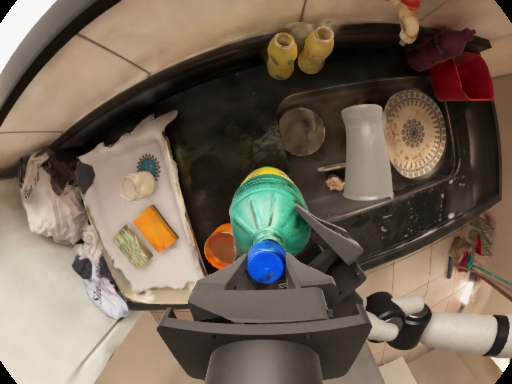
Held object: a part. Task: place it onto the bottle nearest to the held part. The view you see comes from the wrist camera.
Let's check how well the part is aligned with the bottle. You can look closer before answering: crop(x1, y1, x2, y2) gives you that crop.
crop(220, 200, 320, 300)
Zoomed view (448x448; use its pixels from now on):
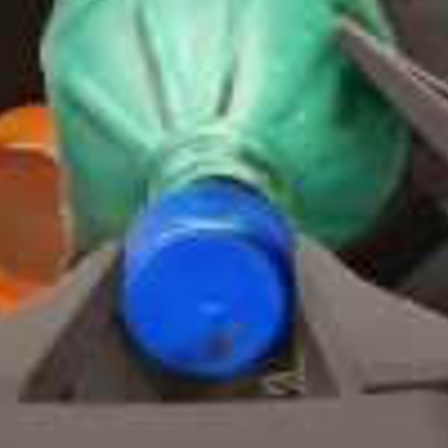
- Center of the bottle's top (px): (219, 233)
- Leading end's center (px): (209, 259)
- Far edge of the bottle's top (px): (219, 290)
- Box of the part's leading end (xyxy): [123, 178, 295, 333]
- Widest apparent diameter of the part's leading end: 172 px
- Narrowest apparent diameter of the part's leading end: 154 px
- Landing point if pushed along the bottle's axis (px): (209, 251)

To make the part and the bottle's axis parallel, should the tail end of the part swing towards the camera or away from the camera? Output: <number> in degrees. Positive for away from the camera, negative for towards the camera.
5

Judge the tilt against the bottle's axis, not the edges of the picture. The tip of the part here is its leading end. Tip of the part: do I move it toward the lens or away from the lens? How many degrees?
Toward the lens, 5°

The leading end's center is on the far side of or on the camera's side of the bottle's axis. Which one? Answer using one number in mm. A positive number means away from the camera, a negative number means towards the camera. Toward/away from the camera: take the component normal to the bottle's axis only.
4

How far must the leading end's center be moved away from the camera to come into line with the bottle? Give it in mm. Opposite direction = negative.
-4
